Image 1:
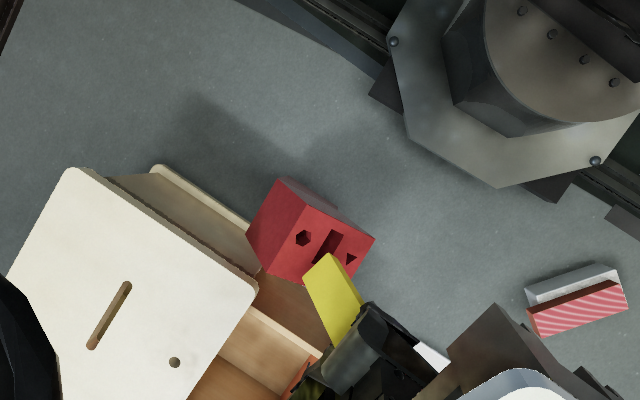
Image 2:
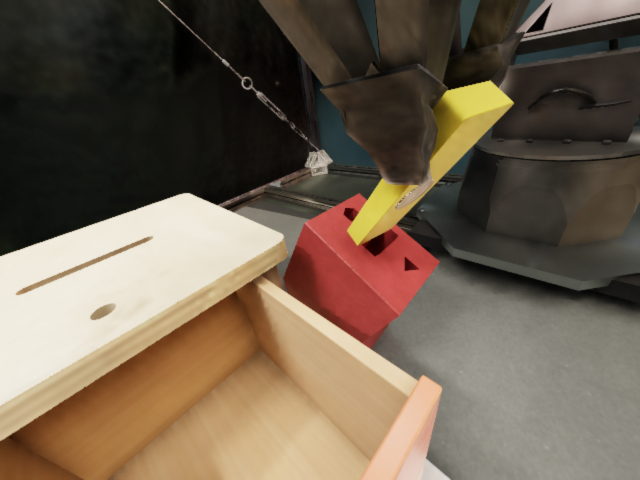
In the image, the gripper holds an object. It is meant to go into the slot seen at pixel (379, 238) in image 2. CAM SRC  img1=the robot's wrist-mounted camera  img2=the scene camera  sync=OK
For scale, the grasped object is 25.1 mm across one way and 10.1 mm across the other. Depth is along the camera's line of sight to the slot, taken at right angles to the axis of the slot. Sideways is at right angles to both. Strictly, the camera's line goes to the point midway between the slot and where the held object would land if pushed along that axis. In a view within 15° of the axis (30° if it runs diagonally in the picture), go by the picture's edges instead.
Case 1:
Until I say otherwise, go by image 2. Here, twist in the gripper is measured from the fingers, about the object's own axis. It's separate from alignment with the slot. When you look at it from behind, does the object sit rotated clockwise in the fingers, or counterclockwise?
clockwise

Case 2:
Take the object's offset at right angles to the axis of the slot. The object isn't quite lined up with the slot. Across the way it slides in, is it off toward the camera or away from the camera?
toward

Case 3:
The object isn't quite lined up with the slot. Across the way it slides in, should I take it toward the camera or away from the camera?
away

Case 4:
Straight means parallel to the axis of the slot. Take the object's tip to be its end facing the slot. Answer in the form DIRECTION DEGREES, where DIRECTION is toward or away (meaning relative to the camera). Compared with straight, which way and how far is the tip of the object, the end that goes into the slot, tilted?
away 13

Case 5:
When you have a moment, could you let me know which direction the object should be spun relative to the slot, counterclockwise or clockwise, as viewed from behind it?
Counterclockwise

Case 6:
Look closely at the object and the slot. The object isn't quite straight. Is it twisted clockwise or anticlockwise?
clockwise

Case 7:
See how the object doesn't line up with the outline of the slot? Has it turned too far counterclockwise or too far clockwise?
clockwise

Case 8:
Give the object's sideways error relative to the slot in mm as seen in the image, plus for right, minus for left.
-7.4 mm

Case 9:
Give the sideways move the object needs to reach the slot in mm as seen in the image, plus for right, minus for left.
+7.4 mm
